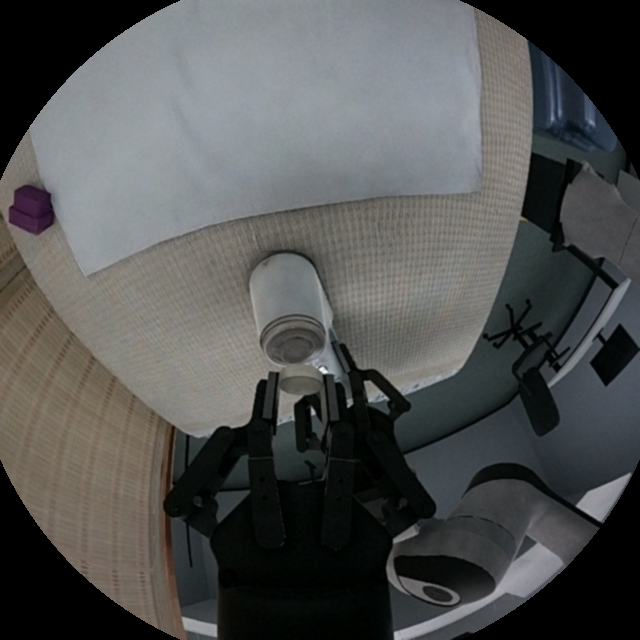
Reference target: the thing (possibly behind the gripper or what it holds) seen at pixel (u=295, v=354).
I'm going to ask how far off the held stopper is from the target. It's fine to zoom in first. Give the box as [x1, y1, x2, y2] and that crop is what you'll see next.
[250, 290, 360, 400]
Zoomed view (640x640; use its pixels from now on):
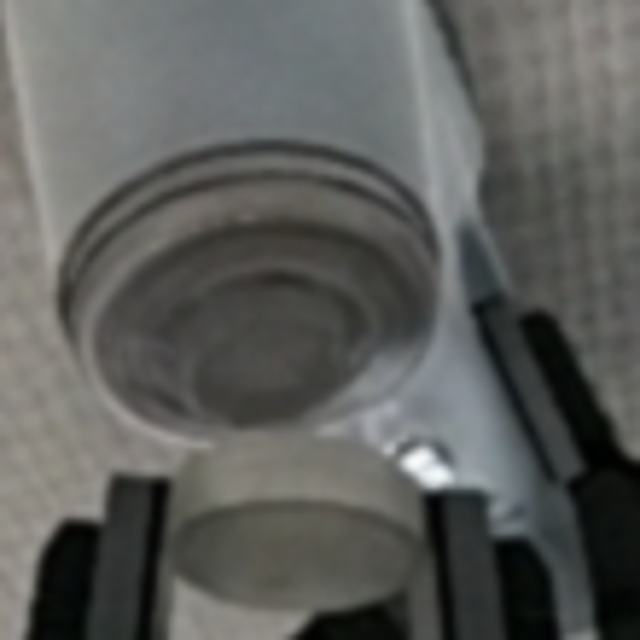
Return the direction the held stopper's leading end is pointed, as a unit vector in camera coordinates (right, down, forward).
[-0.03, -0.74, 0.67]
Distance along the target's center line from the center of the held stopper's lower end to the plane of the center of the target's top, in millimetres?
29 mm
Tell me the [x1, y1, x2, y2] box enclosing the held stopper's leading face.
[167, 432, 423, 556]
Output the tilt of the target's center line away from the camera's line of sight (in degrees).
51 degrees
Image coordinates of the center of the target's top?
[265, 376]
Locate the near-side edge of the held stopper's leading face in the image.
[282, 432]
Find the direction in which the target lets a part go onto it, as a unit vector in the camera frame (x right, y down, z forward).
[-0.20, -0.67, 0.72]
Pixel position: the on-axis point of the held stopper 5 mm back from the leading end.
[294, 536]
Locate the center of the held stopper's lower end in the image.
[295, 499]
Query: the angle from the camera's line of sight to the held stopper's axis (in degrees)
61 degrees
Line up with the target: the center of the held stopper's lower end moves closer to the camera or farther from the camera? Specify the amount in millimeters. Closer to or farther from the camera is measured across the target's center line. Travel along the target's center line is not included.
Farther, 11 mm
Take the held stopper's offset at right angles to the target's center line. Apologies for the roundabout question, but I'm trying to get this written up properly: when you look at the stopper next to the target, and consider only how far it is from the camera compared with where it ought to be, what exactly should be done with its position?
Move it farther from the camera
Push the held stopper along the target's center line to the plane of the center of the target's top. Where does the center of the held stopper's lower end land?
[264, 321]
